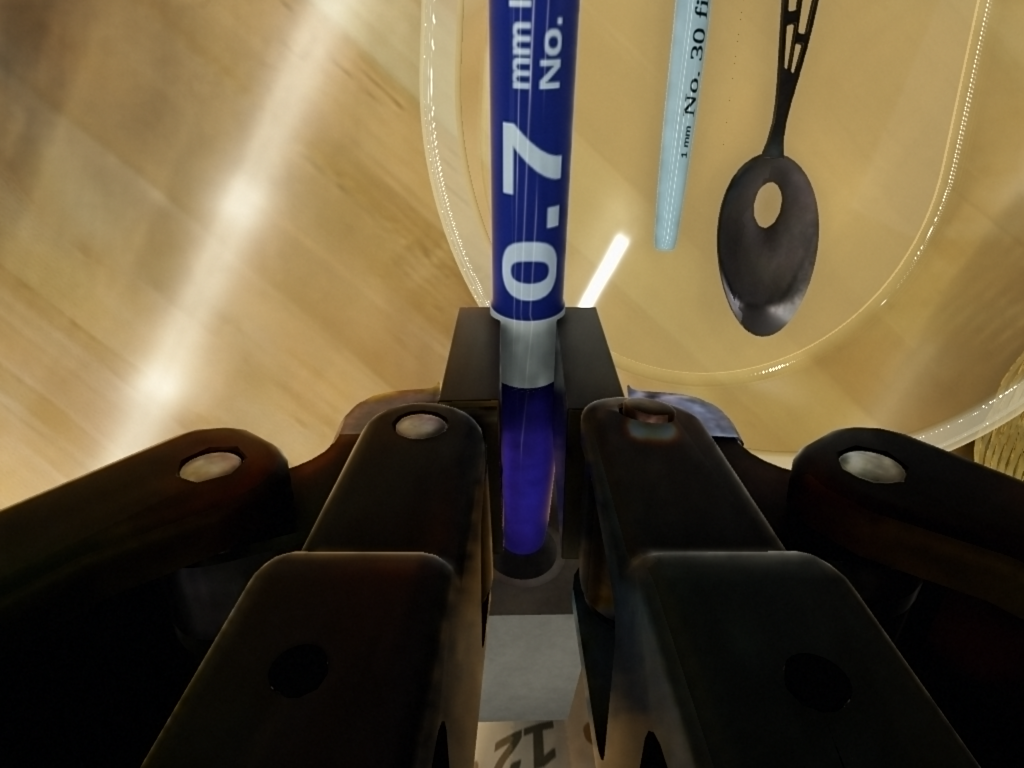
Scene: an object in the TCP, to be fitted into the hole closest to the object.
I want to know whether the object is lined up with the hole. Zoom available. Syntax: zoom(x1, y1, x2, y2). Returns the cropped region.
zoom(330, 350, 630, 650)
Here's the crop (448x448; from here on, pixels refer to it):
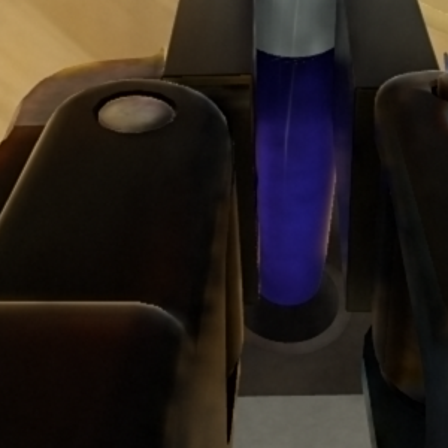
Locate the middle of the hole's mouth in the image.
[285, 296]
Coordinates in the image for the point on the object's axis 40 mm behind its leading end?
[292, 53]
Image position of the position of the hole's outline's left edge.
[231, 288]
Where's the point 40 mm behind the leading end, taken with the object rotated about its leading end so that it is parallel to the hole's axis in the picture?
[316, 54]
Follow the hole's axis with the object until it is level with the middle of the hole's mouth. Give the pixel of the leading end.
[286, 292]
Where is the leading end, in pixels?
[287, 278]
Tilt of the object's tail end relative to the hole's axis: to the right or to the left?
left
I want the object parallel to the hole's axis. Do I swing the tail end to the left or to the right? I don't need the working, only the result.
right
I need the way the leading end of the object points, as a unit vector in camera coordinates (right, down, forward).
[0.00, 0.81, 0.58]
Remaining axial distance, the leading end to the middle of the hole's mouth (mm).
3.2 mm
